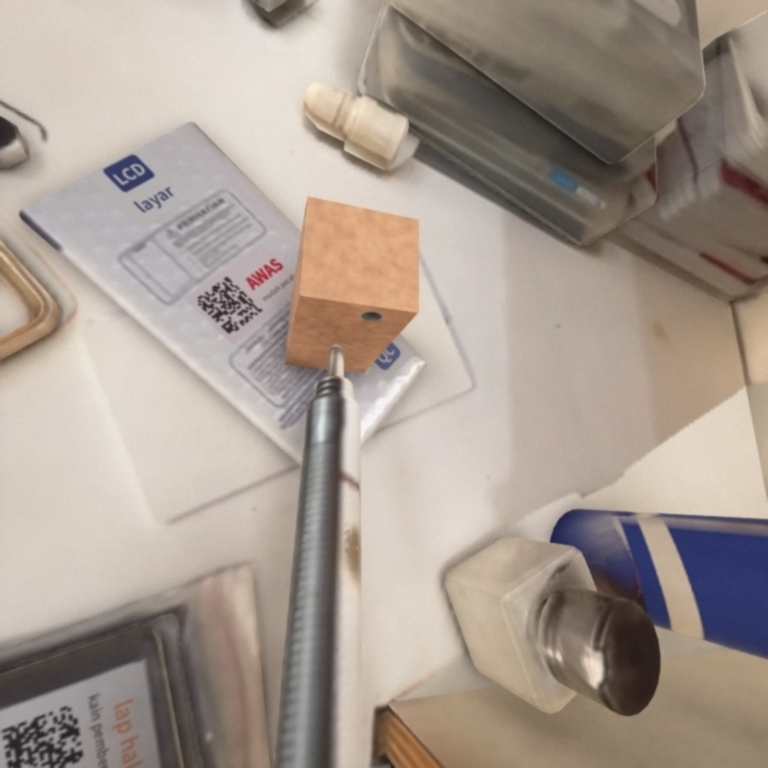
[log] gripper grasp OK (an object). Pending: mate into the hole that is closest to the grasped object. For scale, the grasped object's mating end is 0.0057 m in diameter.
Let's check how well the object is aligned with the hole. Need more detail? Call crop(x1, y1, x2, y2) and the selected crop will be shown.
crop(270, 300, 430, 460)
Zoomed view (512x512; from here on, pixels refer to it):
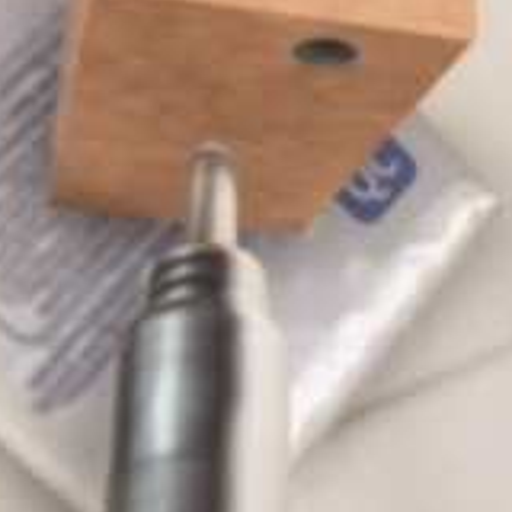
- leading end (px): (213, 158)
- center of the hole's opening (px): (324, 52)
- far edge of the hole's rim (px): (322, 65)
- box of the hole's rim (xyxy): [292, 38, 357, 65]
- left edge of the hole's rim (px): (292, 50)
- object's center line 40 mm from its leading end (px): (199, 473)
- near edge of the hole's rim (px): (326, 39)
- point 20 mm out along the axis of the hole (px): (319, 237)
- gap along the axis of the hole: 0.007 m
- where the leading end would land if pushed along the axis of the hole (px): (216, 95)
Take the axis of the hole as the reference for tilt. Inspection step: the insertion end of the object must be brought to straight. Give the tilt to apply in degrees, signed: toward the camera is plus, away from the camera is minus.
24°
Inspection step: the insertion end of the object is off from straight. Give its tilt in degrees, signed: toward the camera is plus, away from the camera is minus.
-24°
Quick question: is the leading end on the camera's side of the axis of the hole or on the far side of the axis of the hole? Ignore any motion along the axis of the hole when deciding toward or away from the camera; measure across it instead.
far side
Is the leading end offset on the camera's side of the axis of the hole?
no
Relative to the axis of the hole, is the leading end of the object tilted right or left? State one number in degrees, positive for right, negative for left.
-1
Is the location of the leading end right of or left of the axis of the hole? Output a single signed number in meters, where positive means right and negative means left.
-0.011
